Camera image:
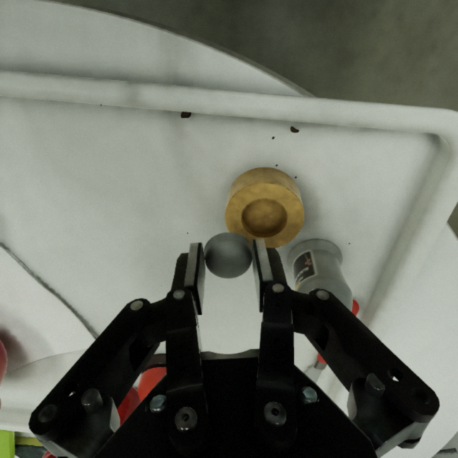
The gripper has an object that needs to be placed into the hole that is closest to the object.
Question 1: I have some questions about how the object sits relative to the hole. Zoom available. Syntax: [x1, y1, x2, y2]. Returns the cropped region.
[140, 120, 340, 320]
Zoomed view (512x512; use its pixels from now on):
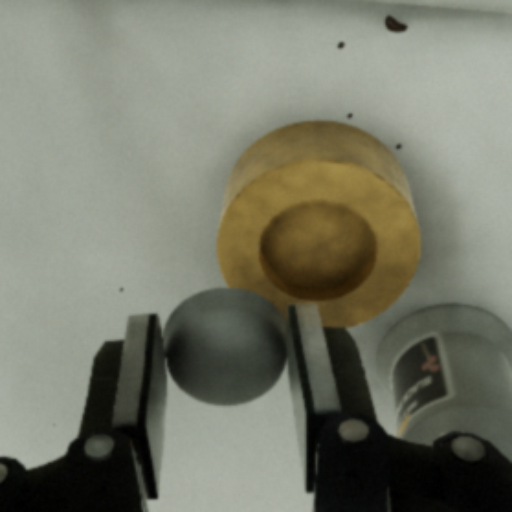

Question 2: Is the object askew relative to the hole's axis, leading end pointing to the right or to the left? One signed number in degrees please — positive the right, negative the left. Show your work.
Leading end at [225, 339]
10 mm back along its center line: [226, 366]
If it were straight, that would be at [222, 366]
The difference has a component of 4.4 px to the right
At about 4.38 px/mm, that's 4.4 / 4.38 = 1.0 mm
Its back end leans asin(1.0 / 10) = 6° that way, so its leading end points to the left
So: -6

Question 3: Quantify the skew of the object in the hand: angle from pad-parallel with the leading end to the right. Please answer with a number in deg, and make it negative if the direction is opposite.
0

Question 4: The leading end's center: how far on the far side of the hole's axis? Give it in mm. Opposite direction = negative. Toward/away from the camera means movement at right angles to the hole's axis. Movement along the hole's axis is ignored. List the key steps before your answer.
Leading end at [225, 339], hole at [317, 252]
Gap along the axis ≈ 29.3 mm
Pushed straight in, it lands at [234, 272]
Its miss has a component of 23.3 px further from the camera
Scale that way ≈ 3.19 px/mm
Offset = 23.3 / 3.19 = 7.3 mm
So: 7.3
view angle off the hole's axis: 32 degrees
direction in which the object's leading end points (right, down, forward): [-0.03, -0.55, 0.84]
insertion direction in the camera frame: [0.07, -0.55, 0.83]
